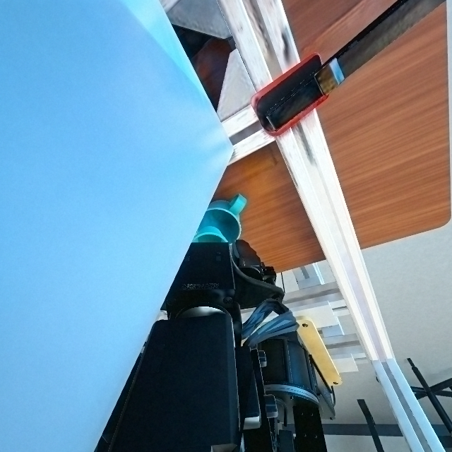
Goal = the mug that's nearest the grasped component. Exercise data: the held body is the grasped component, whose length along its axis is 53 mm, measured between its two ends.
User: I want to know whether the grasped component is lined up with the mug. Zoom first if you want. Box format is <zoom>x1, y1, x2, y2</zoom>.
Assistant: <zoom>170, 170, 270, 270</zoom>
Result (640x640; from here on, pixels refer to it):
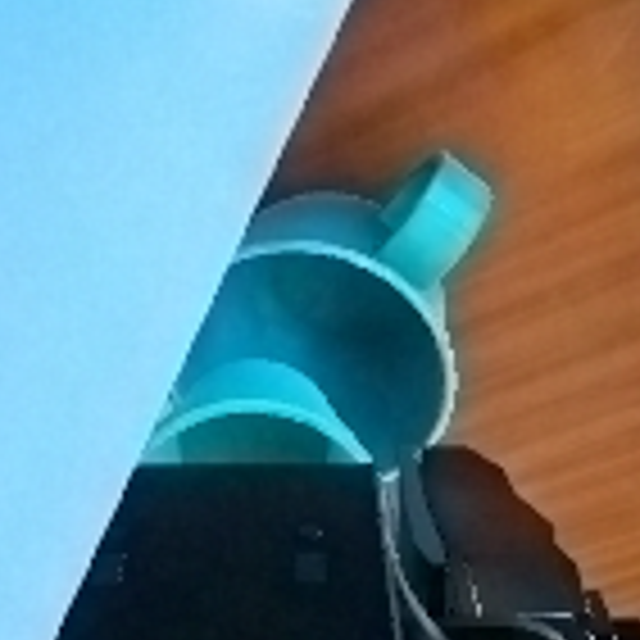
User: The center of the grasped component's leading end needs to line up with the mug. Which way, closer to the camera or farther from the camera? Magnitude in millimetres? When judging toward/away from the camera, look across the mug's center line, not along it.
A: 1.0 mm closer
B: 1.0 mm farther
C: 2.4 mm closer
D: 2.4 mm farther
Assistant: C
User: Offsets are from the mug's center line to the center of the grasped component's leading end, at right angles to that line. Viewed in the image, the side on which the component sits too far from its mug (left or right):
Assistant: Left
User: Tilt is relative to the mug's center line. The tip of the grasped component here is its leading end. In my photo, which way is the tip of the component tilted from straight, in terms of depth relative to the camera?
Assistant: Away from the camera
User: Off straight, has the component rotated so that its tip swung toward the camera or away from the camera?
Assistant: Away from the camera
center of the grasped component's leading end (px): (254,438)
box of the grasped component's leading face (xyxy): [171, 358, 336, 516]
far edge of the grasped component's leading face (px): (232,514)
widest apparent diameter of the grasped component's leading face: 166 px
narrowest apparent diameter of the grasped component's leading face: 158 px
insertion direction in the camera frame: [0.13, -0.52, 0.84]
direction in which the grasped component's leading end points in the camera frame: [-0.07, -0.22, 0.97]
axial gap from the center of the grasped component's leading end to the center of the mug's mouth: 20.4 mm
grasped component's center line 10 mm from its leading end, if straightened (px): (243,471)
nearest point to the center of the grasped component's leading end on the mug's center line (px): (285,437)
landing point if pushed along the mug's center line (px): (275,378)
